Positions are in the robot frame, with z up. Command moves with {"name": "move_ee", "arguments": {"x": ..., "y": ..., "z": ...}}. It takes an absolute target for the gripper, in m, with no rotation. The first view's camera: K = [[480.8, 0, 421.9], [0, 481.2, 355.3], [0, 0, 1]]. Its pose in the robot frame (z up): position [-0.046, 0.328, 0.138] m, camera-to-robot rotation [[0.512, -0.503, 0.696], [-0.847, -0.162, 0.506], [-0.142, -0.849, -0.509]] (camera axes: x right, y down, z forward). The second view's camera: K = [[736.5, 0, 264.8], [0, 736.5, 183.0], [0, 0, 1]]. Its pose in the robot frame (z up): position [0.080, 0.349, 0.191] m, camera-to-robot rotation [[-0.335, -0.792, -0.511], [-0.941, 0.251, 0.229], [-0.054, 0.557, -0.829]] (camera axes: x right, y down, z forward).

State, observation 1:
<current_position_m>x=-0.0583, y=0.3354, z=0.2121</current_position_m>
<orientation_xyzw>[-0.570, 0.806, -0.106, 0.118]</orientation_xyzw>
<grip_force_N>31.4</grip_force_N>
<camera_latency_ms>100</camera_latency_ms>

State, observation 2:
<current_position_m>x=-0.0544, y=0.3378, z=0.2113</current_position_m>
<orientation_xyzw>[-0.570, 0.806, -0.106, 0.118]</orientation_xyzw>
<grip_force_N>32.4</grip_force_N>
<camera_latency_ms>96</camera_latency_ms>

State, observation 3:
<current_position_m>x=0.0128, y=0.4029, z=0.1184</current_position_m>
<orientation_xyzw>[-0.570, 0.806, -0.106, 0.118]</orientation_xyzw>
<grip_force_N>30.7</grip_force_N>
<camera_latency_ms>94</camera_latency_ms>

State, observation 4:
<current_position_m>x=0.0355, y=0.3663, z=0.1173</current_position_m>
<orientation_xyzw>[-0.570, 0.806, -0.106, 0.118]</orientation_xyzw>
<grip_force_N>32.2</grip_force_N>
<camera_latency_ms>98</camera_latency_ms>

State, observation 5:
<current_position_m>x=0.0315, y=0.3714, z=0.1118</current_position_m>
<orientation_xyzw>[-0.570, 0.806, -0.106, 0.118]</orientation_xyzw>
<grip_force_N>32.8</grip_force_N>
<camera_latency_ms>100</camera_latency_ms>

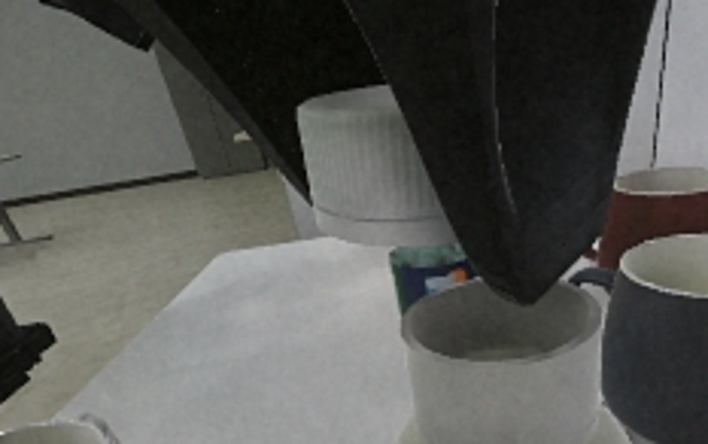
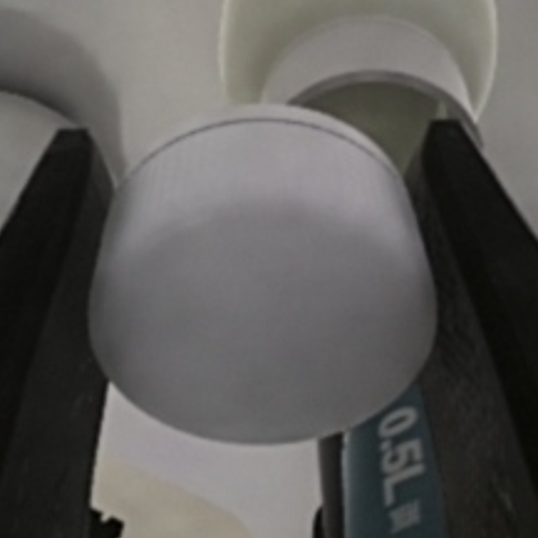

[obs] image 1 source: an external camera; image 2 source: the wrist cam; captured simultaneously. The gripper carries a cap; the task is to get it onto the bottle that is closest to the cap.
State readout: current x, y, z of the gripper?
x=0.0315, y=0.3714, z=0.1118
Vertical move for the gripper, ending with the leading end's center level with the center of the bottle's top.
{"name": "move_ee", "arguments": {"x": 0.0315, "y": 0.3714, "z": 0.0953}}
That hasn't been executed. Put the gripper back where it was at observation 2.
{"name": "move_ee", "arguments": {"x": -0.0544, "y": 0.3378, "z": 0.2113}}
